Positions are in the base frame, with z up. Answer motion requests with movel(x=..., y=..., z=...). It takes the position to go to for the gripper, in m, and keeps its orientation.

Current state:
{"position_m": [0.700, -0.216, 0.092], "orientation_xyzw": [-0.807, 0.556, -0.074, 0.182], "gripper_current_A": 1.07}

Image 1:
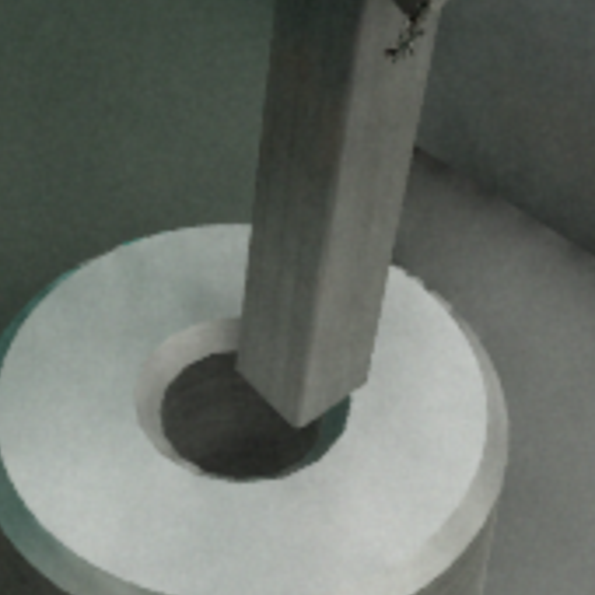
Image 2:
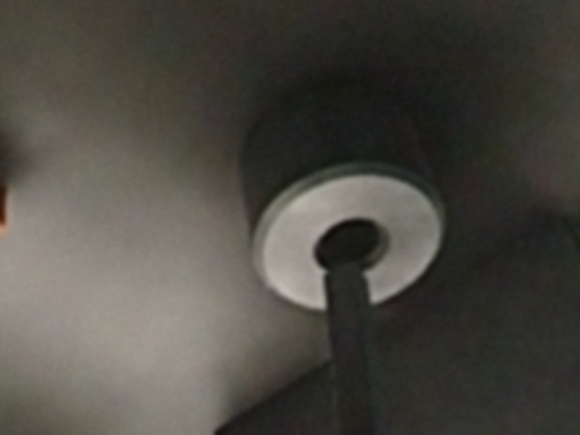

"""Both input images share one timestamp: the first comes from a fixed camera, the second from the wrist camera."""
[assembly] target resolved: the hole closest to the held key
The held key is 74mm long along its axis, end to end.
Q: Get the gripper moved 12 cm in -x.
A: movel(x=0.580, y=-0.216, z=0.092)
